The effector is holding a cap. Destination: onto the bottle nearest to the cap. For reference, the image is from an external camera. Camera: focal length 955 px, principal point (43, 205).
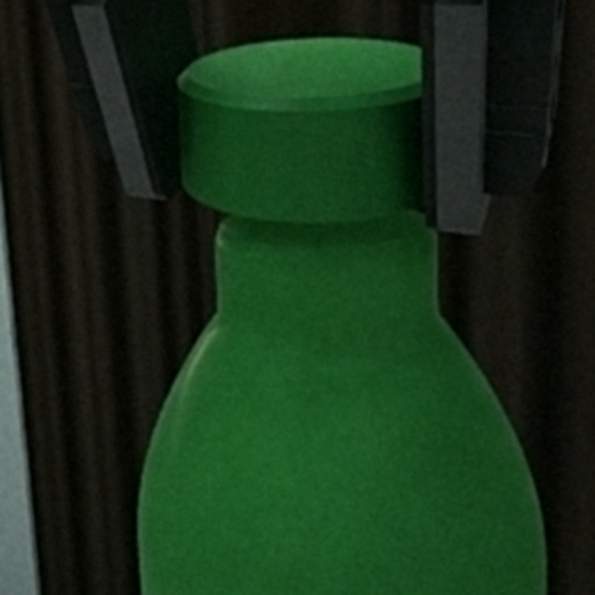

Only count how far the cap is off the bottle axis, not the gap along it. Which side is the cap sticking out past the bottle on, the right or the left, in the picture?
left
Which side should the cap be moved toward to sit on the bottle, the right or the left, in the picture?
right
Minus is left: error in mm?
-1.6 mm
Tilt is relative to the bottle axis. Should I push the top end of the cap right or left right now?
Left
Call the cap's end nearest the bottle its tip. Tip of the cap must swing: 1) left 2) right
2
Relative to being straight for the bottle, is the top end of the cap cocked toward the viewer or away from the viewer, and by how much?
Toward the viewer, 9°
